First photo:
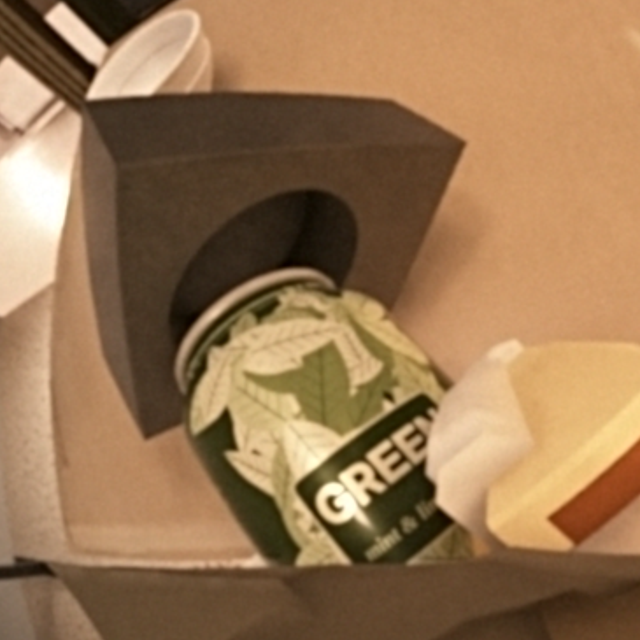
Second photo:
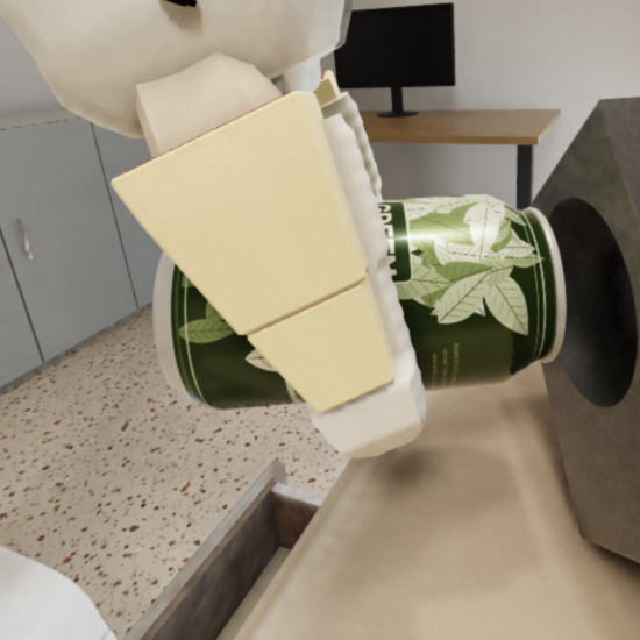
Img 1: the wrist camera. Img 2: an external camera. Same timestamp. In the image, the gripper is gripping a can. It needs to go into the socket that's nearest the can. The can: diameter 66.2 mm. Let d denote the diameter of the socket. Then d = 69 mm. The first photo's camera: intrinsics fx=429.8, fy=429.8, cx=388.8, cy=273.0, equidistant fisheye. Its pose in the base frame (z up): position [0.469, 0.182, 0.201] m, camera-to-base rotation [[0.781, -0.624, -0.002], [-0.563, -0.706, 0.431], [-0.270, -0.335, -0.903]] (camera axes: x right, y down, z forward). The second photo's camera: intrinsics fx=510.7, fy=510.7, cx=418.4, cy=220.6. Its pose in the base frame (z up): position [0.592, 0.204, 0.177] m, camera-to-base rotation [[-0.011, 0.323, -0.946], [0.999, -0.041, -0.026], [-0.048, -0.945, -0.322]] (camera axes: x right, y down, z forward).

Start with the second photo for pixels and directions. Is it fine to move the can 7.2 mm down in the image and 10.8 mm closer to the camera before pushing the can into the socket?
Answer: No. Swing the can's back end 2° down in the image and 3° closer to the camera, pivoting on its leading end. Then make that move, and guide it straight in.
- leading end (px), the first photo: [259, 340]
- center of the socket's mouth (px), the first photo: [272, 289]
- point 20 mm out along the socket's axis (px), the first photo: [311, 333]
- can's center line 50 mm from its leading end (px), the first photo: [365, 477]
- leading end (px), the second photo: [538, 283]
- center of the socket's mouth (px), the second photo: [579, 299]
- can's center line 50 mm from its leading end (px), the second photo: [399, 293]
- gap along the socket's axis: 9.5 mm
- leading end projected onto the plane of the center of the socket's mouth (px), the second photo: [563, 280]
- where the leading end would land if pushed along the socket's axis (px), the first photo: [242, 319]
